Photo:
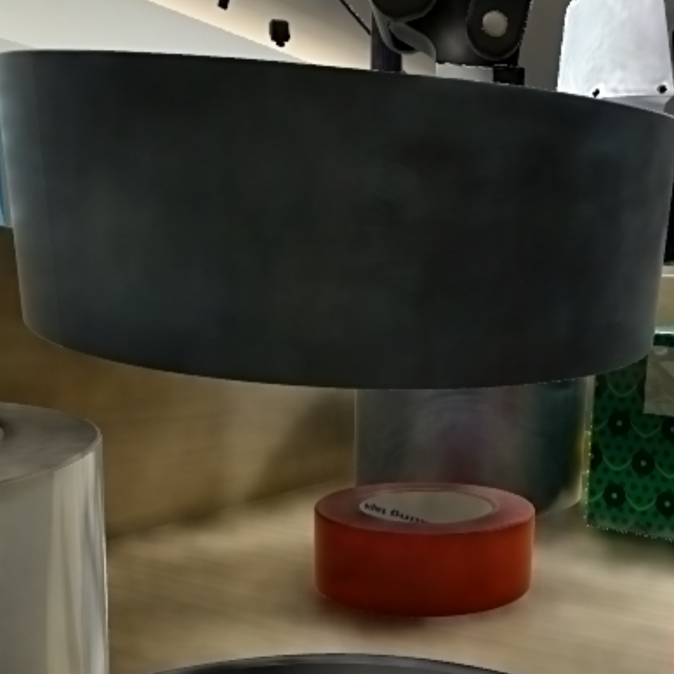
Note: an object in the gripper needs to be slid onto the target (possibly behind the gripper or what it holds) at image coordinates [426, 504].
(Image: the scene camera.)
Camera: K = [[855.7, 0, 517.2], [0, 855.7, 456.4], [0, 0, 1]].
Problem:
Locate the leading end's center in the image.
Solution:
[359, 315]
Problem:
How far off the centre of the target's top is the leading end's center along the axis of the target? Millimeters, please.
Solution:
44.8 mm
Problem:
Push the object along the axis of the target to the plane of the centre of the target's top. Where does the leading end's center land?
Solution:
[357, 497]
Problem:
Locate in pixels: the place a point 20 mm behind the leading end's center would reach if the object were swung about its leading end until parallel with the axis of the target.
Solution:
[359, 228]
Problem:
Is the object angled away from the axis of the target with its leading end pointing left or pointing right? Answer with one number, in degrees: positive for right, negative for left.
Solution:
-0.9
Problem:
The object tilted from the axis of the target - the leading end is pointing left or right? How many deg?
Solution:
0.9° left
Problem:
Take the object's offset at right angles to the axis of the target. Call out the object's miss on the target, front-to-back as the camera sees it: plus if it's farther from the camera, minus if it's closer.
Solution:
+6.3 mm
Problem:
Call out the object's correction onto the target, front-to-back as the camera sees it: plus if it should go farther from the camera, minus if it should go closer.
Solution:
-6.3 mm
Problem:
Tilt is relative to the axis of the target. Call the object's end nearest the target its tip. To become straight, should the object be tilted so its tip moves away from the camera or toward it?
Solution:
It should be tilted so its tip moves toward the camera.
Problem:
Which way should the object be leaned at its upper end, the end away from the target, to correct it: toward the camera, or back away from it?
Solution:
Back away from it
